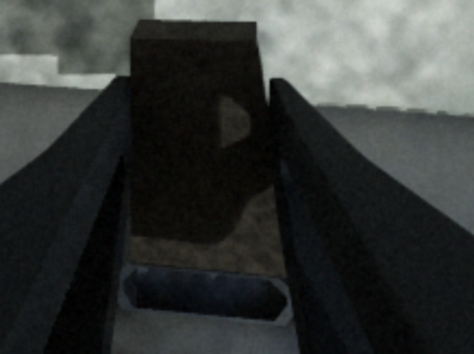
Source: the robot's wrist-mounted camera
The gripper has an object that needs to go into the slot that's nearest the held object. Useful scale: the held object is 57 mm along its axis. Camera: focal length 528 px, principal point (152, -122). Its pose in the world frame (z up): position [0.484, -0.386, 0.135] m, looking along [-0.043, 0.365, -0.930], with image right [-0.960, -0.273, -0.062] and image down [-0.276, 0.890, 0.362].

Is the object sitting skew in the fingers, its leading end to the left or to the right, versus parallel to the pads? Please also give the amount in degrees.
right, 2 deg
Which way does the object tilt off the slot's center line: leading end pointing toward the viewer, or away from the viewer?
toward
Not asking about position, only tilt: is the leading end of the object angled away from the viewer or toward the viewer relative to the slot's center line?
toward
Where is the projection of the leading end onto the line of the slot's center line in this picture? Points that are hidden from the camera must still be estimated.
(206, 270)
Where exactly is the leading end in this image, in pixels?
(208, 267)
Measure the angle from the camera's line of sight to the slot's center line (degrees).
31 deg
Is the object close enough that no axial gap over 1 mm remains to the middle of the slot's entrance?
no
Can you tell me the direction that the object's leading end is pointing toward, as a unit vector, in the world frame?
[-0.34, 0.93, 0.17]
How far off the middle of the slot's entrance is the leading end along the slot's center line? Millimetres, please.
7.6 mm
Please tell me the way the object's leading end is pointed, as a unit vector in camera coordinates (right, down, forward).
[0.06, 0.98, 0.20]
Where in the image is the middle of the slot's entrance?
(204, 293)
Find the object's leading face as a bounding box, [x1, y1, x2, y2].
[131, 257, 288, 279]
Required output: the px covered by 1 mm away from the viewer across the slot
4.9
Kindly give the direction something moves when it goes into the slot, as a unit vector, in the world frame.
[-0.25, 0.97, 0.00]
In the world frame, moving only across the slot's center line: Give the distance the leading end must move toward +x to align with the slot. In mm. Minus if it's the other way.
+0.4
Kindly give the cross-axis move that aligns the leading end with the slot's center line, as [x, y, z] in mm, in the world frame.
[0.4, 0.1, 0.7]
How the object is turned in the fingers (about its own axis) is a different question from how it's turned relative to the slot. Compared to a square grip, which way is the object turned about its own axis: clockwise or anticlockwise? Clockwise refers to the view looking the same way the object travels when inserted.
clockwise
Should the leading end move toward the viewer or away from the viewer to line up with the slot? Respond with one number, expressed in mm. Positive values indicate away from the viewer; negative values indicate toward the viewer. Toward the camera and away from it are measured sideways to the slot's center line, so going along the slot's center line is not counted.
-0.7
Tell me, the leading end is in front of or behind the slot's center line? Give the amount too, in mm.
behind, 0.7 mm
